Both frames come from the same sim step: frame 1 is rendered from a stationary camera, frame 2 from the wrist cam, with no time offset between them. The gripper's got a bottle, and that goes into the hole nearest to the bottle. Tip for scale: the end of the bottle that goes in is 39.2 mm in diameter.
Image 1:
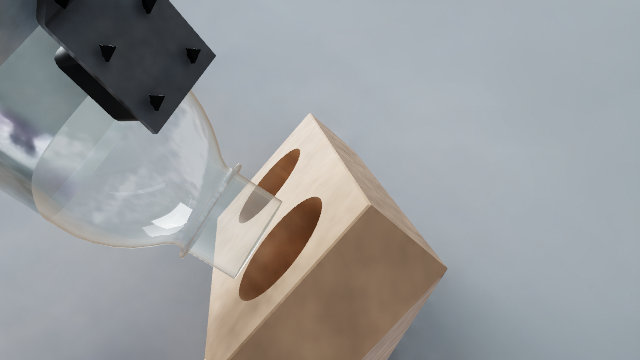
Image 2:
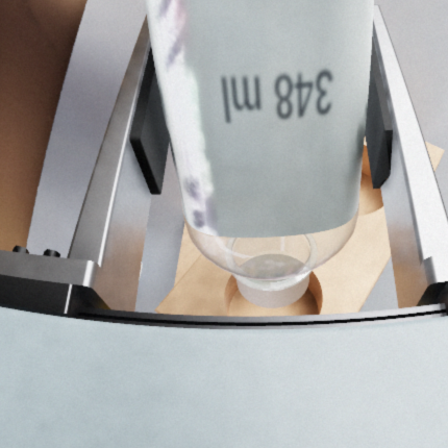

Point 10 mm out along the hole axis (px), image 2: x=273, y=290
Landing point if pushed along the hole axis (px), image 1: x=270, y=249
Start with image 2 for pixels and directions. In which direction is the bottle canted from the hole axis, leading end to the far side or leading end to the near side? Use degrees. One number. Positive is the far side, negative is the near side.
-14
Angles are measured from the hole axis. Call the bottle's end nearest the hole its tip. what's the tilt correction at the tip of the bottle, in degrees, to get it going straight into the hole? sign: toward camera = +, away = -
-14°
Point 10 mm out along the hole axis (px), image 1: x=257, y=230
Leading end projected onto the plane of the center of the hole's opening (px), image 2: x=272, y=282
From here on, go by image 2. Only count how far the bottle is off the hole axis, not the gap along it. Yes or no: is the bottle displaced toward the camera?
No
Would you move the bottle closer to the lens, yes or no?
Yes
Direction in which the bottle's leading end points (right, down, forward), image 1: [0.85, 0.53, 0.07]
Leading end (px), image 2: x=272, y=278
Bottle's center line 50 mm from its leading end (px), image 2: x=268, y=207
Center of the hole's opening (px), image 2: x=273, y=297
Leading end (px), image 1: x=258, y=239
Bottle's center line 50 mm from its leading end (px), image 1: x=139, y=166
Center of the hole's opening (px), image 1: x=279, y=247
